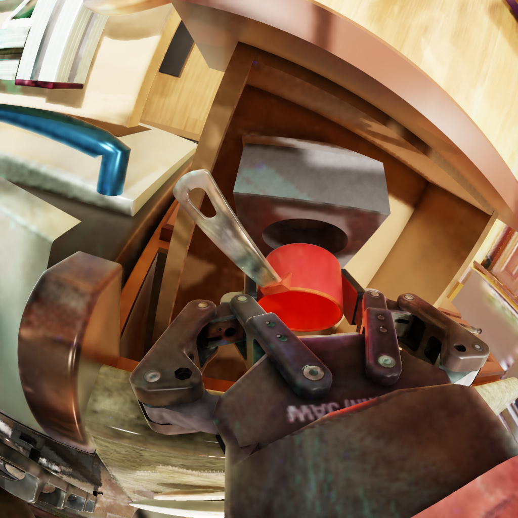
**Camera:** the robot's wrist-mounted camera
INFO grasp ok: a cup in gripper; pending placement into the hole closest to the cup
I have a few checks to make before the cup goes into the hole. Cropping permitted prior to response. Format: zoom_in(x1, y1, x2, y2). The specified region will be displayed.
zoom_in(210, 180, 370, 340)
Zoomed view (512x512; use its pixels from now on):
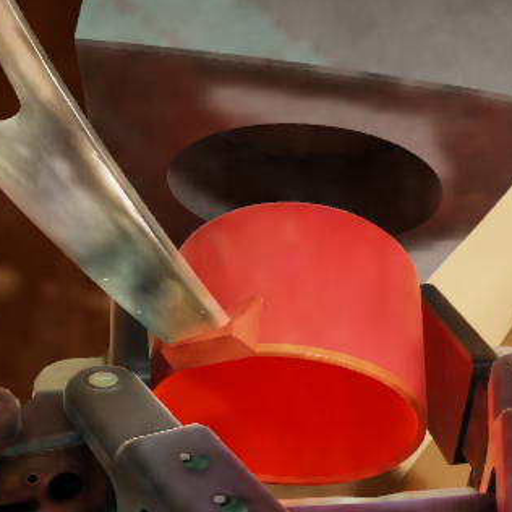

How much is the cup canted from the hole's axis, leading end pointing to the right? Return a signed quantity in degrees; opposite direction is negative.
0

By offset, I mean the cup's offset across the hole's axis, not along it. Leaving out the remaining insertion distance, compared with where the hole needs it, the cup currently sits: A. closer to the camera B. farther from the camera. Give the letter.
B

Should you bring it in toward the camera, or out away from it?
In toward the camera

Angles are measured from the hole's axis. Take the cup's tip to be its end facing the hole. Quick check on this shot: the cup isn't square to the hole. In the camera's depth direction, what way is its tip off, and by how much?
Away from the camera, 18°

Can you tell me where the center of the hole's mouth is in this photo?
(304, 193)

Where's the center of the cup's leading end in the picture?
(295, 276)

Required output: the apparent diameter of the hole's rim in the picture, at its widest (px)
277

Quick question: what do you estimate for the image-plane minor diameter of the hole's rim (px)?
120

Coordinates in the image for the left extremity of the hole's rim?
(167, 183)

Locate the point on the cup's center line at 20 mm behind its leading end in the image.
(288, 358)

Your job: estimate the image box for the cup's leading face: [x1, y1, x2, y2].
[180, 196, 412, 341]

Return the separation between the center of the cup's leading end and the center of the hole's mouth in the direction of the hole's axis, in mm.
11.3

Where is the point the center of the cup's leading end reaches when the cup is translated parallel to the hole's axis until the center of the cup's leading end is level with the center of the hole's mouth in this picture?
(299, 226)
